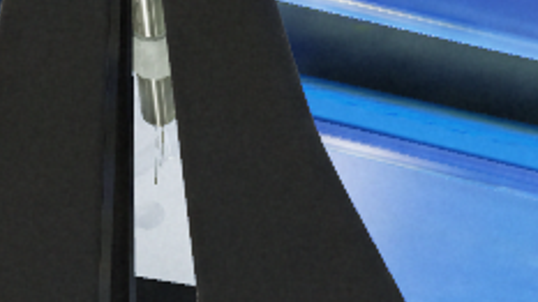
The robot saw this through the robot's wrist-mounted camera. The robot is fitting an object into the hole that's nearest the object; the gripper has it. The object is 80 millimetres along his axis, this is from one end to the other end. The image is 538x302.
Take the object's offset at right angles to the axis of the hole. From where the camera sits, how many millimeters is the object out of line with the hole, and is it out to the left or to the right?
1.7 mm, to the right

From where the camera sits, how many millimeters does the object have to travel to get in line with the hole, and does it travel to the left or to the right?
1.7 mm, to the left

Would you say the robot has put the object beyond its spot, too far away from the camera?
No
